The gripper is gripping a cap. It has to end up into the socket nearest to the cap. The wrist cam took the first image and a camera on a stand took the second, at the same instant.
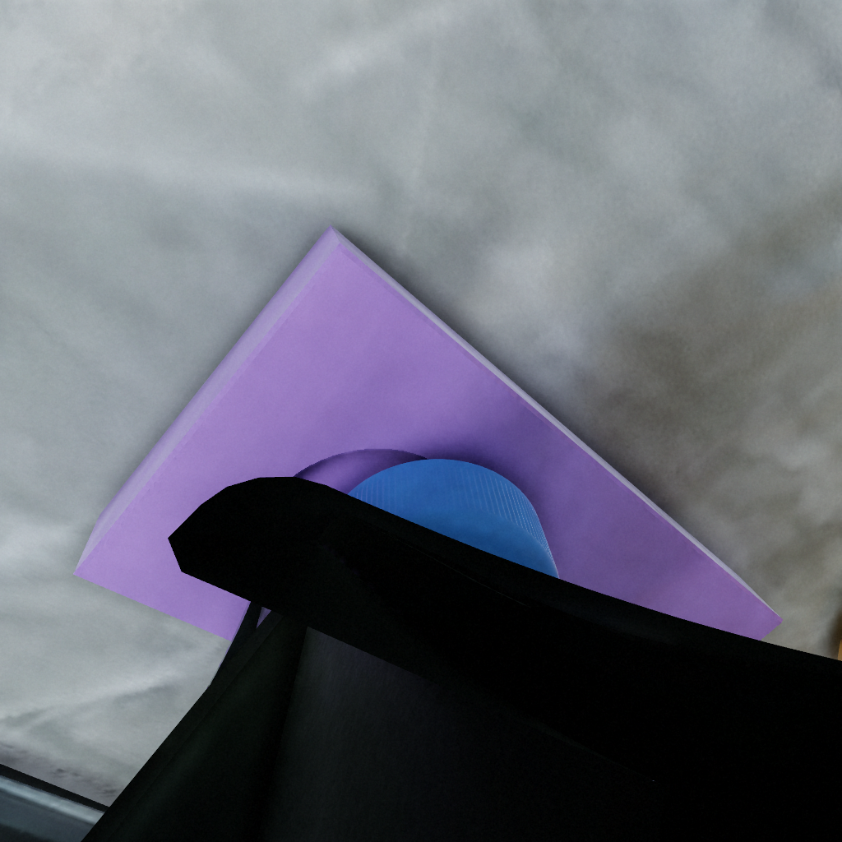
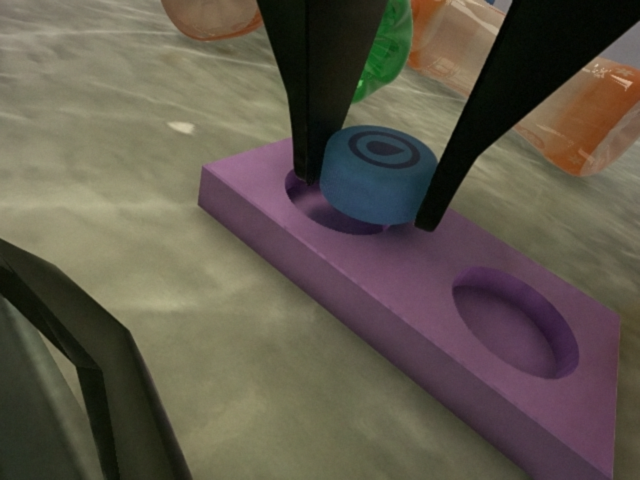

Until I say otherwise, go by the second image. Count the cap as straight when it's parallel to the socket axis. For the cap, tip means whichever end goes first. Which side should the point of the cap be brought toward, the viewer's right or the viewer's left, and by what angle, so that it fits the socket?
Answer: The viewer's left, 9°

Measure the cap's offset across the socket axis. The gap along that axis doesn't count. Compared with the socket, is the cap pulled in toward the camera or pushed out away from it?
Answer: Pushed out

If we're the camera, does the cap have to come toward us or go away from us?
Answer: toward us

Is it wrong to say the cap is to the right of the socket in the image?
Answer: No

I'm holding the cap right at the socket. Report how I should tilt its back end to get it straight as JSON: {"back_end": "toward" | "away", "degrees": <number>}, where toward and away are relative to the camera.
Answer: {"back_end": "away", "degrees": 4}

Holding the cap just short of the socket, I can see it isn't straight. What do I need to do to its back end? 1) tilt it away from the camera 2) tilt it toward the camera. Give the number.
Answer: 1

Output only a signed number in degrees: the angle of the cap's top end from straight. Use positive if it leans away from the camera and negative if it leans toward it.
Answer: -4
